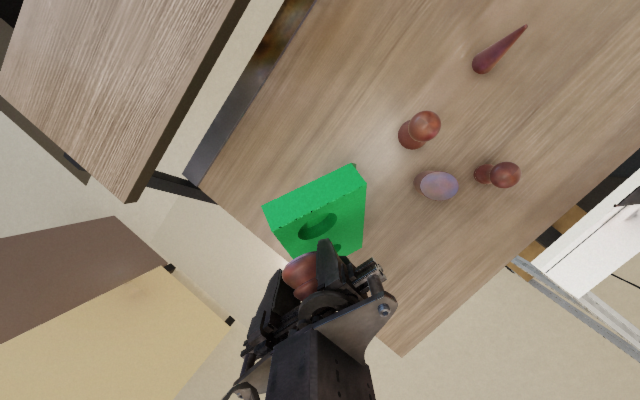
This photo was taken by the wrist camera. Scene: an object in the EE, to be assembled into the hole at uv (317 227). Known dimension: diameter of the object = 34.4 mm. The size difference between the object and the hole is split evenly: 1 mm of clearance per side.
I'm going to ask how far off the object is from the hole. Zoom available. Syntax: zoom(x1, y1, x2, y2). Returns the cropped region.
zoom(190, 140, 390, 340)
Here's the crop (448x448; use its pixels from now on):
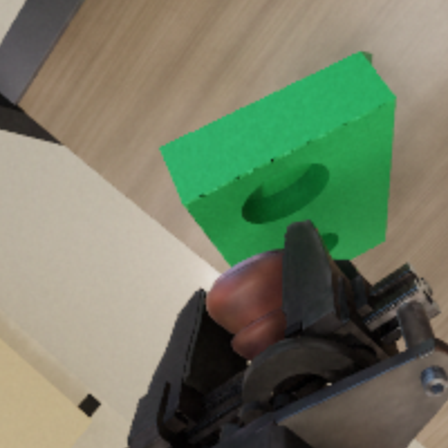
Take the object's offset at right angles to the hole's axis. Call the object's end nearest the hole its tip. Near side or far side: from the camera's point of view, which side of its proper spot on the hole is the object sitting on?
Near side
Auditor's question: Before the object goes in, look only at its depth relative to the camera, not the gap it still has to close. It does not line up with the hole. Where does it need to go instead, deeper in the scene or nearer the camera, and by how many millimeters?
Deeper in the scene, 12 mm
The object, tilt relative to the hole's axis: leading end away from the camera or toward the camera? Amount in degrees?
4° toward
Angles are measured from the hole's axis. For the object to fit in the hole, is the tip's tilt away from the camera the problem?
No
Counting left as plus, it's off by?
23 mm
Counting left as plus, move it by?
-23 mm
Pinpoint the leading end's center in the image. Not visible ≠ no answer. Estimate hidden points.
(250, 270)
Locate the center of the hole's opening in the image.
(286, 194)
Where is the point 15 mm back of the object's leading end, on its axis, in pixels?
(269, 313)
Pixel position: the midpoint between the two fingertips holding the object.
(264, 277)
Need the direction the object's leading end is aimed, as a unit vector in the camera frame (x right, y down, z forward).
[-0.43, -0.78, 0.45]
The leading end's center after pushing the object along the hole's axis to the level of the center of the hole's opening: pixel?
(223, 210)
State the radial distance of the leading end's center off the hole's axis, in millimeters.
26
